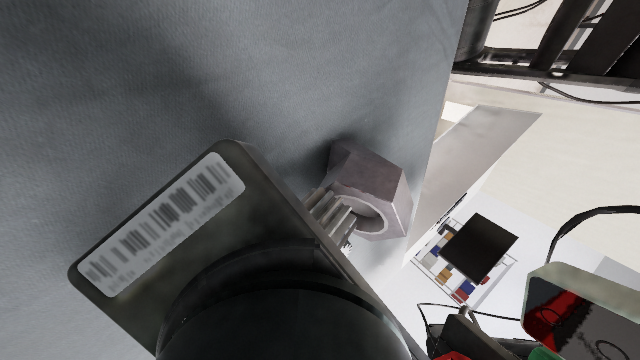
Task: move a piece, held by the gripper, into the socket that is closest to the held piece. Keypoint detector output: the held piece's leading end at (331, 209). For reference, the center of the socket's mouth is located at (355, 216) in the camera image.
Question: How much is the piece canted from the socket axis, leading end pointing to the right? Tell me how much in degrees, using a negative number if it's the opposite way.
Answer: 11

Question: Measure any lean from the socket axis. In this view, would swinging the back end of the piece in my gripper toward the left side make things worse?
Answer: Yes

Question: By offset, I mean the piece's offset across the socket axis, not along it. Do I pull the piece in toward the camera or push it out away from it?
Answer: Push it out away from the camera, 7 mm.

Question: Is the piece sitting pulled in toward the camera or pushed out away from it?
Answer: Pulled in toward the camera, 7 mm.

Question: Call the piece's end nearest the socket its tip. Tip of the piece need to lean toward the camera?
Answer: Yes

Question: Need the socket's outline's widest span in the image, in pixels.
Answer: 58

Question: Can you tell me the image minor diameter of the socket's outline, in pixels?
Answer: 27

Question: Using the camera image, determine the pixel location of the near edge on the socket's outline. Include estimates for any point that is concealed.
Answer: (363, 202)

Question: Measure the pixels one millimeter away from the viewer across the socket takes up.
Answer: 0.6

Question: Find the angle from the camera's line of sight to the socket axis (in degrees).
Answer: 62

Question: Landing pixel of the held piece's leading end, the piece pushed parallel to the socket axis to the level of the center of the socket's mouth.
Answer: (336, 201)

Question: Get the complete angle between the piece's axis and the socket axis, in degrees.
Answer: 12
